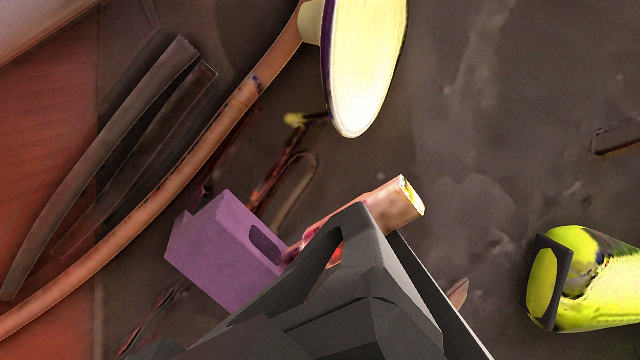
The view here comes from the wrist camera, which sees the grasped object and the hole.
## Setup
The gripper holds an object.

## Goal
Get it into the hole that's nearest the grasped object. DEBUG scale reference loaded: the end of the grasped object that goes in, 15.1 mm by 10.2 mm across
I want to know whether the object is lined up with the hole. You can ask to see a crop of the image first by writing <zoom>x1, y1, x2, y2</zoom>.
<zoom>220, 130, 440, 350</zoom>
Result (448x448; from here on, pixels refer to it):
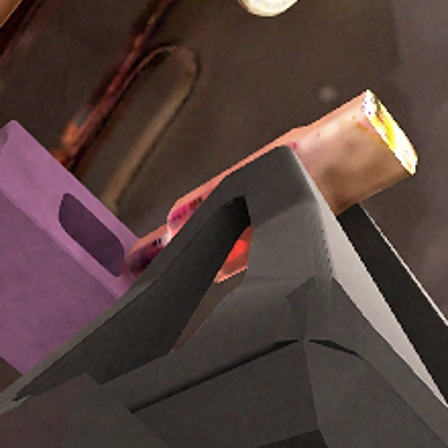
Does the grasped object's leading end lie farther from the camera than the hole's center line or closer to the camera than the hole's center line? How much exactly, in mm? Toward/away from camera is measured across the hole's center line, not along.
6 mm farther
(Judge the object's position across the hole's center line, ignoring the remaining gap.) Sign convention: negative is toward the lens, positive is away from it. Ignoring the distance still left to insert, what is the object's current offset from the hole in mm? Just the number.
6
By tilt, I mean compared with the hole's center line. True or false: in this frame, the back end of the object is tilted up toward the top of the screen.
False
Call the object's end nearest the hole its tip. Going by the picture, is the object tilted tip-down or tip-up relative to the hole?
tip-up
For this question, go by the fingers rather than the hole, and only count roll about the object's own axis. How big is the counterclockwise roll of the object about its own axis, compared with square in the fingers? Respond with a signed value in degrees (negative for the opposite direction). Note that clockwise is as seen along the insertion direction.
-11
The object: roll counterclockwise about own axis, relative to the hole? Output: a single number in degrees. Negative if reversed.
-12
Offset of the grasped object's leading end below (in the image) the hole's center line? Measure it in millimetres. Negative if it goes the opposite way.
12
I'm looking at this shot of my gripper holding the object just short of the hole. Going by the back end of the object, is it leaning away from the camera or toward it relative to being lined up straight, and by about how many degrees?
Toward the camera, 11°
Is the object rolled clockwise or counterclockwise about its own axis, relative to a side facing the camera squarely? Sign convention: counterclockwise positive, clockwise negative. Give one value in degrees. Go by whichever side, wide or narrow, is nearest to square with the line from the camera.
17
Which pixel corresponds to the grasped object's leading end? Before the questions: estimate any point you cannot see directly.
(148, 269)
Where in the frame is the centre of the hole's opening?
(92, 234)
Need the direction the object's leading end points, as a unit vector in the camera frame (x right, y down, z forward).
[-0.74, 0.50, 0.45]
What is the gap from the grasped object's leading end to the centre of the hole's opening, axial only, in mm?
3
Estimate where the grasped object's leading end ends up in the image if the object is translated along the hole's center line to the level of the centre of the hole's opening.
(138, 276)
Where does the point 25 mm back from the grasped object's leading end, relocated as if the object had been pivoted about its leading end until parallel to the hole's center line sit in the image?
(243, 200)
